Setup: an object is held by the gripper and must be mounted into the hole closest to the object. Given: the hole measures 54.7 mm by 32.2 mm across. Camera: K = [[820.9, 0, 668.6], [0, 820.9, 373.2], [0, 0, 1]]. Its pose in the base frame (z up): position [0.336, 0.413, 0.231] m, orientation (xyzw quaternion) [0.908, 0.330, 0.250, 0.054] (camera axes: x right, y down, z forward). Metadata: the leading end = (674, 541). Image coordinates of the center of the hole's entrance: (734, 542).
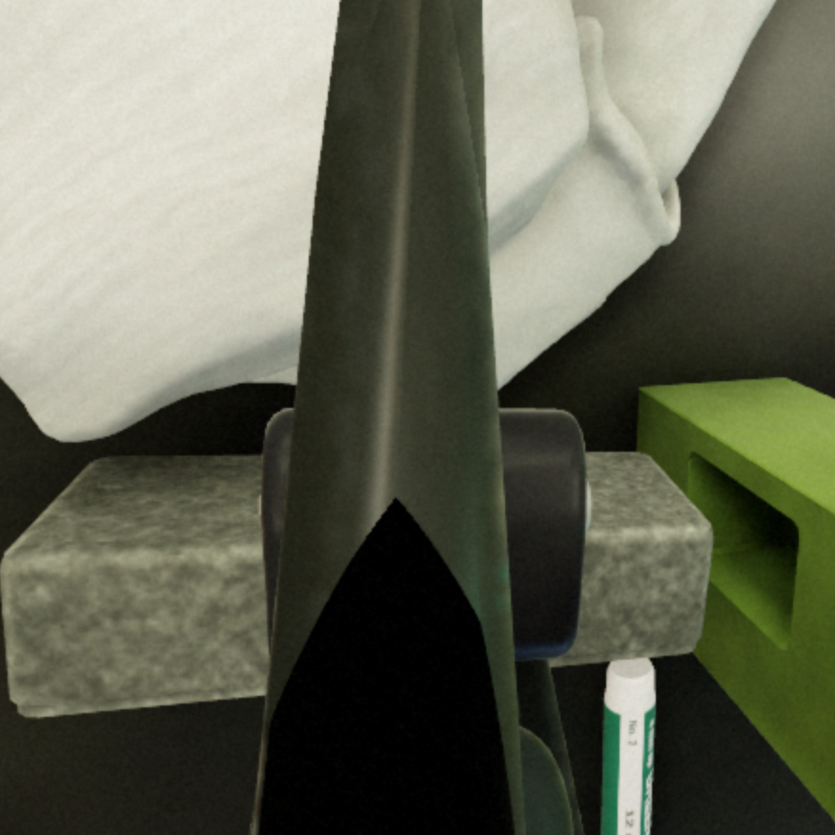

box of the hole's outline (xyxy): [683, 448, 800, 656]
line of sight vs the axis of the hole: 62°
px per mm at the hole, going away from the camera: 1.9
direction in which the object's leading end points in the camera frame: [0.94, 0.02, 0.34]
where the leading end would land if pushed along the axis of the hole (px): (728, 533)
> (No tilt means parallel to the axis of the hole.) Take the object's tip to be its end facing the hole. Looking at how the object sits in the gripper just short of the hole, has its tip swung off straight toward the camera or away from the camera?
Its tip has swung 4° toward the camera.
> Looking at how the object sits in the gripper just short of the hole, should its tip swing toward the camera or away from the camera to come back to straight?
Its tip should swing 4° away from the camera.
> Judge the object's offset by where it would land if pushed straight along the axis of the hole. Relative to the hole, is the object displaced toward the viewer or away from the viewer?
Away from the viewer
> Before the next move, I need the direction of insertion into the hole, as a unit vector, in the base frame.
[0.77, 0.64, 0.00]
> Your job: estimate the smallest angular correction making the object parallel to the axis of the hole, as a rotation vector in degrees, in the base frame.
[-4, 5, 3]
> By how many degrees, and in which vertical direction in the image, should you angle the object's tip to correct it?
6° up
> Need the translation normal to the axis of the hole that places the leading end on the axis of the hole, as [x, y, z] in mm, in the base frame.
[0.6, -0.8, 3.0]
